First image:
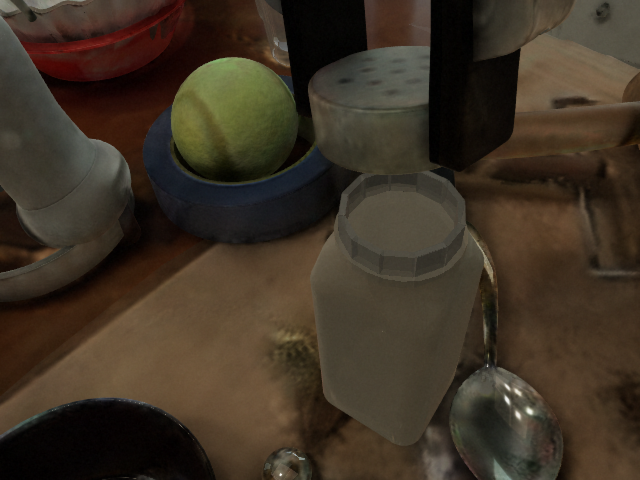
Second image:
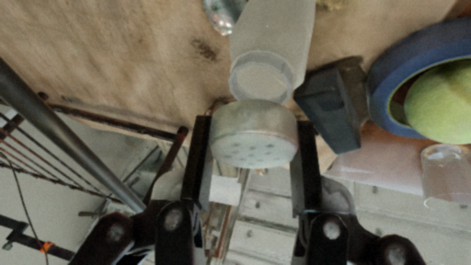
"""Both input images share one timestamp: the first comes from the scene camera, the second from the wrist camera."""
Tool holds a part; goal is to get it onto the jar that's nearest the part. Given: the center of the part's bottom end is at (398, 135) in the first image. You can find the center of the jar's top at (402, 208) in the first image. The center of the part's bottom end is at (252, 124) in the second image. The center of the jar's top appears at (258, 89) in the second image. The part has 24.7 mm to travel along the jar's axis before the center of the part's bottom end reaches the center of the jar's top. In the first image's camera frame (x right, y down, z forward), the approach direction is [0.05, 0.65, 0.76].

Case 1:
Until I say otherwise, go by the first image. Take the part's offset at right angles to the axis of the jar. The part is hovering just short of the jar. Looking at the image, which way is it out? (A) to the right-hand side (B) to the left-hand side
B
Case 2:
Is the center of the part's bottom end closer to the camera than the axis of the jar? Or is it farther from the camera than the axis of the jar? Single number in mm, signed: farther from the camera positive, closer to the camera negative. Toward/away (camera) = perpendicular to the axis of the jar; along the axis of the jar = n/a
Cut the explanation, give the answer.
1
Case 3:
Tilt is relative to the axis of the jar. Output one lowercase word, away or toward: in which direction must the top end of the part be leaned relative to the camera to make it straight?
toward
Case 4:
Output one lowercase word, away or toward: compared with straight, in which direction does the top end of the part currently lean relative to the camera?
away
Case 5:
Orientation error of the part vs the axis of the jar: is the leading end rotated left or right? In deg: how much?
6° right
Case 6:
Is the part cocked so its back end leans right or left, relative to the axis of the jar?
Left
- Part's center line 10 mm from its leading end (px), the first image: (396, 97)
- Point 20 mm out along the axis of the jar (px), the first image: (406, 153)
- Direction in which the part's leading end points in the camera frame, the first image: [0.13, 0.80, 0.58]
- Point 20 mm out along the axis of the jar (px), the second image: (250, 116)
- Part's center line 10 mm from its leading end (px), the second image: (252, 142)
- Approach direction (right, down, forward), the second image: [0.27, -0.78, 0.56]
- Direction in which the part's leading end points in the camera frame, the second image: [0.06, -0.86, 0.50]
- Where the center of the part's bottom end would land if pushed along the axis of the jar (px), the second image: (263, 89)
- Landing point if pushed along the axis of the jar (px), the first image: (394, 204)
